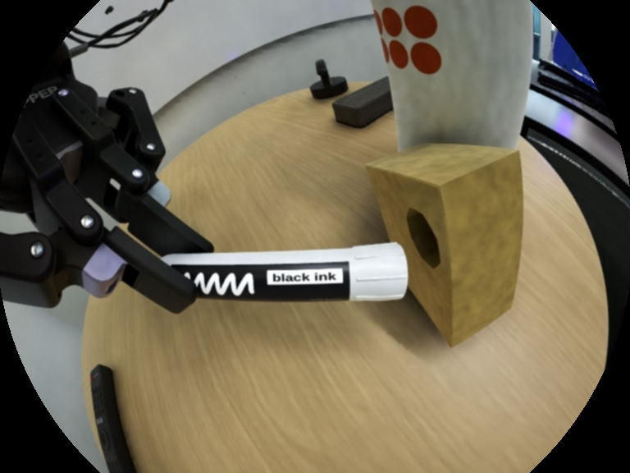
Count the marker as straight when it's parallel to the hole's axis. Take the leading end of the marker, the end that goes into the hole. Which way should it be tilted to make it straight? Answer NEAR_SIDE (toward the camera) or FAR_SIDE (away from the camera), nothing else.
NEAR_SIDE
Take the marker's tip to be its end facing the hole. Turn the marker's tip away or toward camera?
toward
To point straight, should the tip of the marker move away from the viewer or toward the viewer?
toward
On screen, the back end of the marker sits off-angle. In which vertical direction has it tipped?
Up
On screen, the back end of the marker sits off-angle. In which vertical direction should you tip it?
Down
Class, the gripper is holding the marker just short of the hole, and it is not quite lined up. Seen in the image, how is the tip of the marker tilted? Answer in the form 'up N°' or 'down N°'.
down 20°
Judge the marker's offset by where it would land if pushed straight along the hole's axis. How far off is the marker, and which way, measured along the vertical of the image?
6.8 mm toward the bottom
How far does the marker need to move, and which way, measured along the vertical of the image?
6.8 mm toward the top
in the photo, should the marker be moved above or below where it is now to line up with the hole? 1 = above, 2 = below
1
